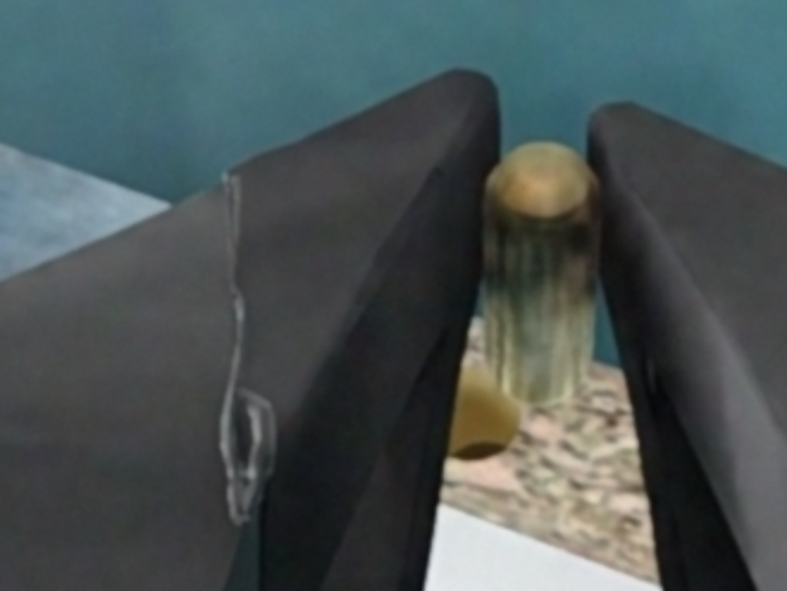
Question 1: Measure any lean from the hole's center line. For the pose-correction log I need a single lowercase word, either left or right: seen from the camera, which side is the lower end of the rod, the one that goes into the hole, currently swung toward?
left
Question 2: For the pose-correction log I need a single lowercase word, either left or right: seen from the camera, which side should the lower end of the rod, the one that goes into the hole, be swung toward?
right
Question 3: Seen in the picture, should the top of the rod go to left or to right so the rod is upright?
left
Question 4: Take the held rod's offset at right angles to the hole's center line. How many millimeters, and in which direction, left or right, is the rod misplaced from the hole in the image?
5 mm, right
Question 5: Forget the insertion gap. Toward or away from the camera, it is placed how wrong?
Too much toward the camera
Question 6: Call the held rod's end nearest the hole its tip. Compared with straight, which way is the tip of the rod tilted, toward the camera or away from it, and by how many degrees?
Toward the camera, 8.1°
